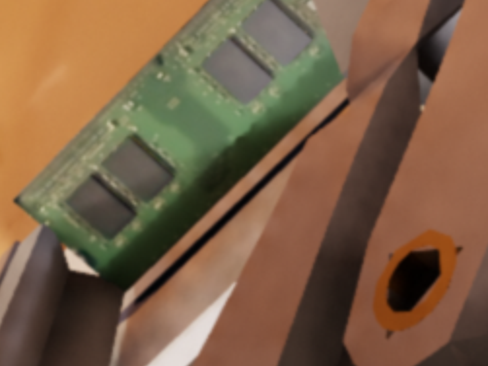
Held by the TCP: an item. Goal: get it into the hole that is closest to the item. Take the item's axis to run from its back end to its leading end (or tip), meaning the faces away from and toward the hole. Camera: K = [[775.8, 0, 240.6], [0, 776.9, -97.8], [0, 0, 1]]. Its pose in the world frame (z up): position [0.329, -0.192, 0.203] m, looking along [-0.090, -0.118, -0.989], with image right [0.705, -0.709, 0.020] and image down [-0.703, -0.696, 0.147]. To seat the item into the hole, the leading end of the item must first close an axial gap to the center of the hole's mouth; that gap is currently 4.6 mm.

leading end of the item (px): (250, 170)
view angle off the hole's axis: 68°
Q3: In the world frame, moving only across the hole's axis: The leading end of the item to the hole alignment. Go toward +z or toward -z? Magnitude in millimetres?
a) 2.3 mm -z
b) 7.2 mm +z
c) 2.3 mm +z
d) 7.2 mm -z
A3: a
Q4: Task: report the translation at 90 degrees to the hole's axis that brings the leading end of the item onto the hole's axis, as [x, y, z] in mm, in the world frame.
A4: [-0.6, 0.0, -2.3]
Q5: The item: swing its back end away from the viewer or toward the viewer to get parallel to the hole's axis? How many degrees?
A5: 0°
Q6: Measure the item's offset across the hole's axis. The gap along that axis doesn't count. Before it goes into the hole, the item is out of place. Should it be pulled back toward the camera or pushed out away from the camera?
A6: Pushed out
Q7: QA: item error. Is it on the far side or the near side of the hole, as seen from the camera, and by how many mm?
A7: Near side, 2.4 mm
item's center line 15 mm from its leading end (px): (193, 118)
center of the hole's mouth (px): (264, 182)
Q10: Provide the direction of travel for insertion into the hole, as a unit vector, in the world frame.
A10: [0.00, -1.00, 0.00]
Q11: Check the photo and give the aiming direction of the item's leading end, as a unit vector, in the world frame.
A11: [0.01, -1.00, 0.00]
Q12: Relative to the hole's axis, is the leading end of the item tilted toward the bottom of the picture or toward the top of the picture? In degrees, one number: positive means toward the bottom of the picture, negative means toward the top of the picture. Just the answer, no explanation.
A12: -1
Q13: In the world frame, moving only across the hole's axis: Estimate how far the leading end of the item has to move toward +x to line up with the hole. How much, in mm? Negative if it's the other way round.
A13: -0.6
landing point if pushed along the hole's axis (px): (267, 186)
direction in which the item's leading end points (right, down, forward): [0.72, 0.69, 0.12]
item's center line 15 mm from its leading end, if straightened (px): (193, 117)
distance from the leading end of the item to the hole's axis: 2.4 mm
